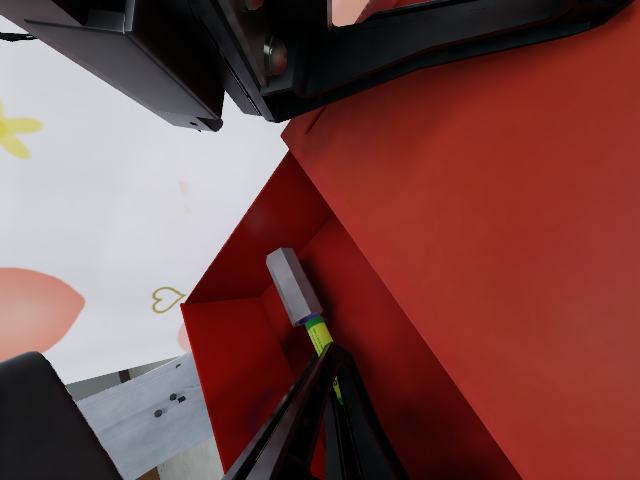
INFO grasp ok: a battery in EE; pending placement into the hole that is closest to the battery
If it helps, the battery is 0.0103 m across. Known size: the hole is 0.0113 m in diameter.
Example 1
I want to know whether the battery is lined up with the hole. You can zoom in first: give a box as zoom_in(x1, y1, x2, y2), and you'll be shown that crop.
zoom_in(260, 270, 360, 370)
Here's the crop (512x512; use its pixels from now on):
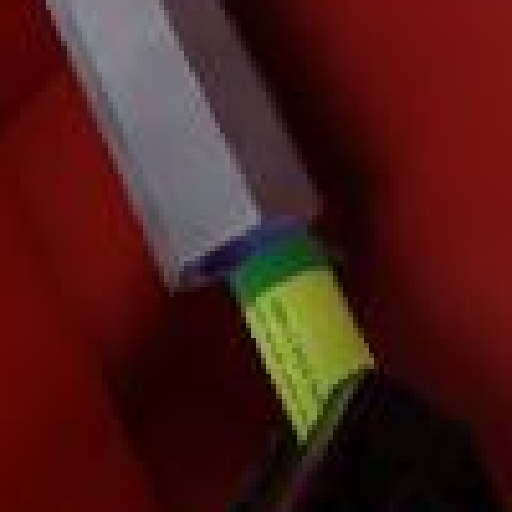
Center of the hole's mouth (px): (246, 250)
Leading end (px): (268, 251)
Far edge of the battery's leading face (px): (274, 265)
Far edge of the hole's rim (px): (251, 260)
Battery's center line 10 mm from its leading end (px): (307, 335)
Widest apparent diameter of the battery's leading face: 94 px
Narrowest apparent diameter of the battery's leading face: 31 px
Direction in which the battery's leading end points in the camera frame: [-0.43, -0.72, 0.54]
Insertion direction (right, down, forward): [-0.44, -0.78, 0.44]

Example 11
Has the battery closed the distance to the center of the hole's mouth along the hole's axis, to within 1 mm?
Yes
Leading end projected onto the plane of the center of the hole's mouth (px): (265, 245)
